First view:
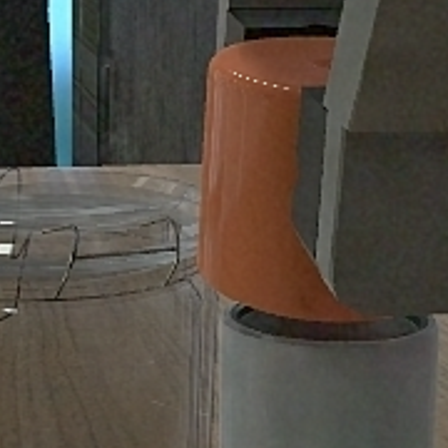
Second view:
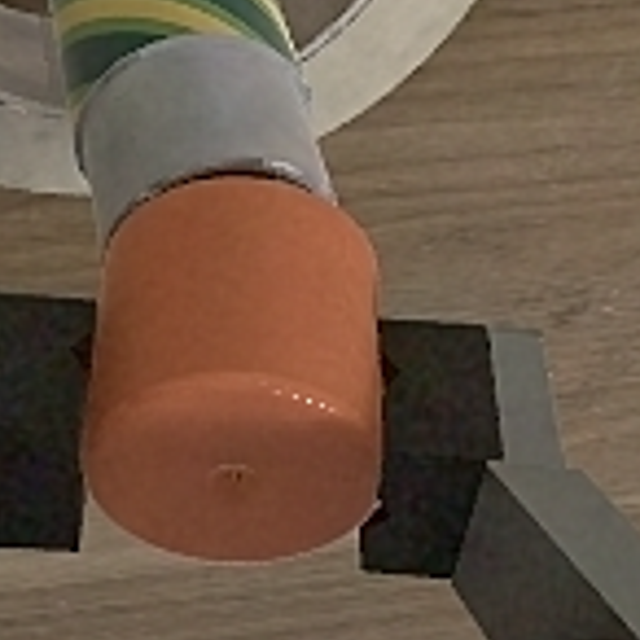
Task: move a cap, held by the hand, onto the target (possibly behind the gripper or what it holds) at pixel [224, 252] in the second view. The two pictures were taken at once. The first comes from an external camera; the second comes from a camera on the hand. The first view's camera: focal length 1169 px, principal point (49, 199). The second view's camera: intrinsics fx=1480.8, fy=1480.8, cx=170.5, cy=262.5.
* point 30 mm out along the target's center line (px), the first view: (332, 51)
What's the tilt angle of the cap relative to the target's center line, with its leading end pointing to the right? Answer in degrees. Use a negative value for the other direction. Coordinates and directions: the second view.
12
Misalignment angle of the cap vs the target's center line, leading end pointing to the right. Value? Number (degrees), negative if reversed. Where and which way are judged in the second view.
12
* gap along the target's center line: 0.0052 m
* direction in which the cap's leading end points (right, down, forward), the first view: [-0.01, 0.93, 0.35]
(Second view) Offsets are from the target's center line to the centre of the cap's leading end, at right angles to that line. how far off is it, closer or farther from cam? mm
closer, 1.4 mm
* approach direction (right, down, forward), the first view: [0.02, 0.99, 0.15]
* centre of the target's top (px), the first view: (327, 315)
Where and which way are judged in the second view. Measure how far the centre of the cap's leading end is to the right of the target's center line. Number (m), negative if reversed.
0.0009
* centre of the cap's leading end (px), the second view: (240, 278)
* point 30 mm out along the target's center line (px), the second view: (286, 495)
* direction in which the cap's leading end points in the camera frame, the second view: [0.06, -0.71, 0.70]
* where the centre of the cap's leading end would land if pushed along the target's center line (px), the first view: (312, 314)
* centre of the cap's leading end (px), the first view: (313, 269)
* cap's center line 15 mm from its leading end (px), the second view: (236, 398)
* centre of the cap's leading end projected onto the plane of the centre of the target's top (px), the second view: (230, 241)
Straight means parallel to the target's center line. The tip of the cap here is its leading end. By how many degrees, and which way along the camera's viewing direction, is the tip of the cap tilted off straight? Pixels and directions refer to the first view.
11° away from the camera
